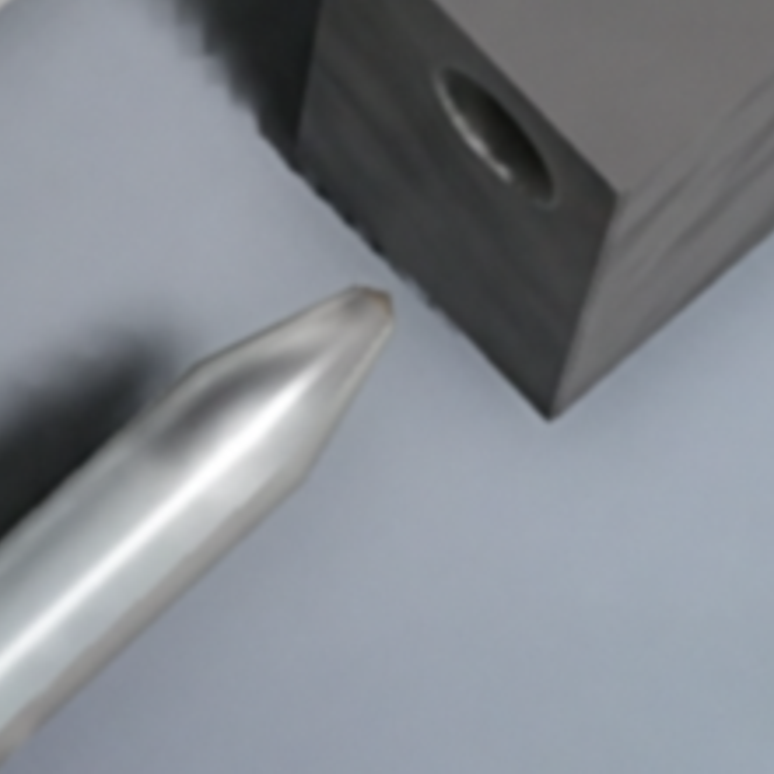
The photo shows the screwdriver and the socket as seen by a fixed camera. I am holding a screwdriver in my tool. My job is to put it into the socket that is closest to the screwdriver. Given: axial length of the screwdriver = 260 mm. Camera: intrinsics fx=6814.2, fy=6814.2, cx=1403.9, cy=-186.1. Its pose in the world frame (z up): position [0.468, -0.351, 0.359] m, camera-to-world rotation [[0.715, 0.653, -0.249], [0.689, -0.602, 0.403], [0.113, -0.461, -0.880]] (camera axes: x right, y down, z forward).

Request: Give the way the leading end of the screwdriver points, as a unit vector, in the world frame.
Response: [0.01, 0.98, 0.19]
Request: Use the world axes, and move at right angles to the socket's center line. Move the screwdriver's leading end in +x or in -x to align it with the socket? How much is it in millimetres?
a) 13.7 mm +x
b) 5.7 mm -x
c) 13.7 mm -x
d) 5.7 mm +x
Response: b
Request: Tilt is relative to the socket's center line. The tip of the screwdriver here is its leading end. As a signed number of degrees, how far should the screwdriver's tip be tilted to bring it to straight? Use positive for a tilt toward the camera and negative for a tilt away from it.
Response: -10°
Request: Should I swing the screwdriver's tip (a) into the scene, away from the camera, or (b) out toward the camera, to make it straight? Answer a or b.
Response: a
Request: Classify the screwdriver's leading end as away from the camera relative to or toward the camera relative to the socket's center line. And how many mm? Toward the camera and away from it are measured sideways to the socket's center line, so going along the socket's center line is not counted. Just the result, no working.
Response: Toward, 9.8 mm
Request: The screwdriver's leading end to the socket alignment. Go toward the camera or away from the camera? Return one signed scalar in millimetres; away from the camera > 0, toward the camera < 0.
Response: 9.8
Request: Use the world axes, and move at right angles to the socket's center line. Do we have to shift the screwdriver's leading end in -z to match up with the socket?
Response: Yes
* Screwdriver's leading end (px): [390, 292]
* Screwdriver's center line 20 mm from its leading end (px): [76, 582]
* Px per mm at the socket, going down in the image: 20.1
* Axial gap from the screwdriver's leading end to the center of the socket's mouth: 11.8 mm
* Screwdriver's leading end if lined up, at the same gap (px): [315, 284]
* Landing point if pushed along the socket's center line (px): [572, 139]
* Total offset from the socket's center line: 10.2 mm
